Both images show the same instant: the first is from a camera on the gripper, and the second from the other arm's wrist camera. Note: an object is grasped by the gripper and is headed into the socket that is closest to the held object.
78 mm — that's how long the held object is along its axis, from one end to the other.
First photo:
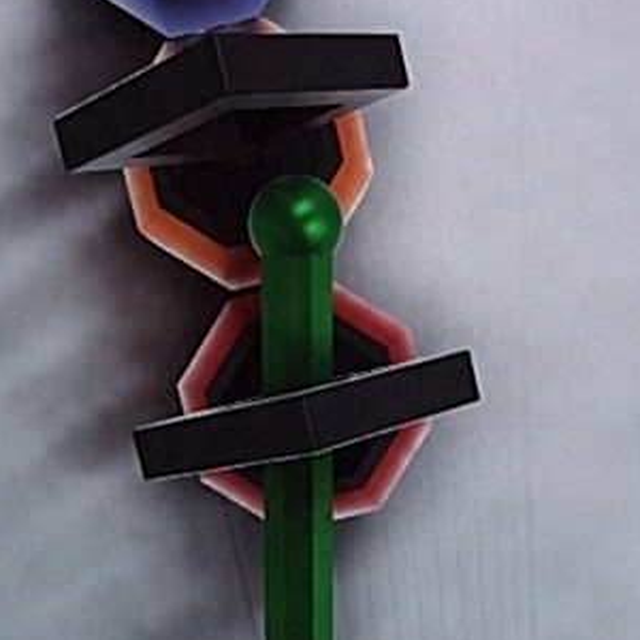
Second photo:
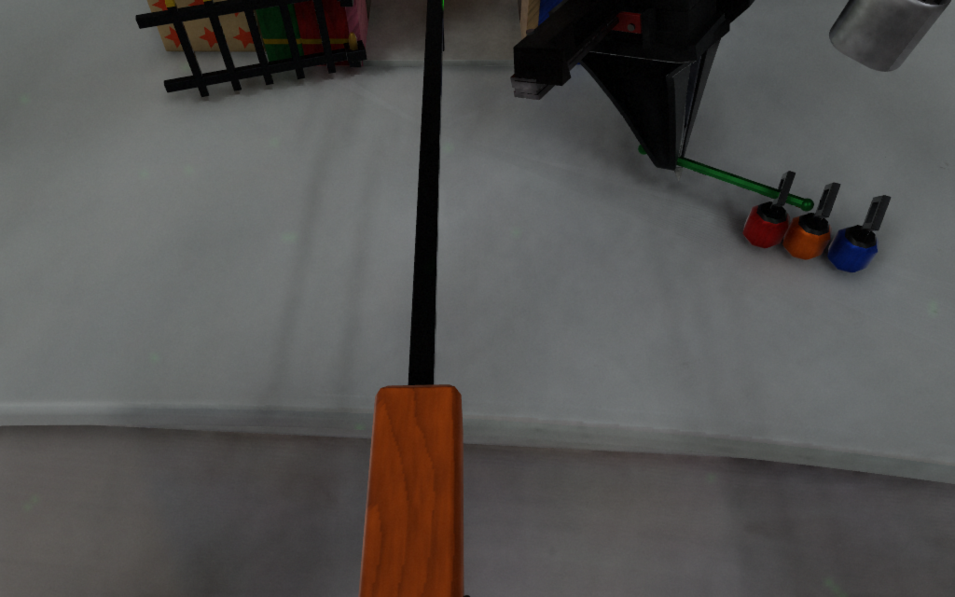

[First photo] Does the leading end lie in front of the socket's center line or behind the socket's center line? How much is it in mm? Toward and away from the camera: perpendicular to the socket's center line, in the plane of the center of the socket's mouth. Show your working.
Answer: The first photo: leading end at [295, 174], socket at [237, 130]
The second photo: leading end at [813, 207], socket at [823, 199]
Let g be the gap along the axis, d the offset away from the first photo's camera, and s the offset to the right in the first photo
s ≈ 2.6 mm
In the first photo it looks 3.1 mm out along the axis: 0.98 g + 0.18 d = 3.1
In the second photo it looks 3.7 mm across the axis (down is positive): 0.79 d + 0.62 s = 3.7
Solving: g = 2.7 mm, d = 2.6 mm
Final answer: Behind, 2.6 mm
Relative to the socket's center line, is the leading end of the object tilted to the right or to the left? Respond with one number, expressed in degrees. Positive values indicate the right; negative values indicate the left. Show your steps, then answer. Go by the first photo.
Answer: Leading end at [295, 174]
20 mm back along its center line: [298, 523]
If it were straight, that would be at [377, 519]
The difference has a component of 78.4 px to the left
At about 17.18 px/mm, that's 78.4 / 17.18 = 4.6 mm
Its tail end leans asin(4.6 / 20) = 13° that way, so its leading end points to the right
Final answer: 13
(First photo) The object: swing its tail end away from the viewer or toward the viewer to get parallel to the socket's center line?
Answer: Toward
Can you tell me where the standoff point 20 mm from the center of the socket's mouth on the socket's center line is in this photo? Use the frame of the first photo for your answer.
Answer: [323, 490]
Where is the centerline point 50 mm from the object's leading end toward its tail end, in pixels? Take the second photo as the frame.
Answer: [697, 167]
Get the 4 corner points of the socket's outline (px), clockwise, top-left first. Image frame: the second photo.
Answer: [824, 190], [829, 189], [822, 209], [817, 210]
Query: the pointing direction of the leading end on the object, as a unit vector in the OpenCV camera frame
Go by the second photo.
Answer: [0.82, 0.40, -0.41]
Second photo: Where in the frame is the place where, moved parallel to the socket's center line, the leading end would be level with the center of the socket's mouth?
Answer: [820, 208]
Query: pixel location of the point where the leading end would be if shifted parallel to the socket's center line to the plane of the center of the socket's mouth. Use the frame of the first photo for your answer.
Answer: [284, 127]
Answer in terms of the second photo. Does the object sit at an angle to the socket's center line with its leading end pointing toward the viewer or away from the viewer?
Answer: Toward
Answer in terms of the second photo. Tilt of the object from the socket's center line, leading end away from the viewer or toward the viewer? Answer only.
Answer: Toward
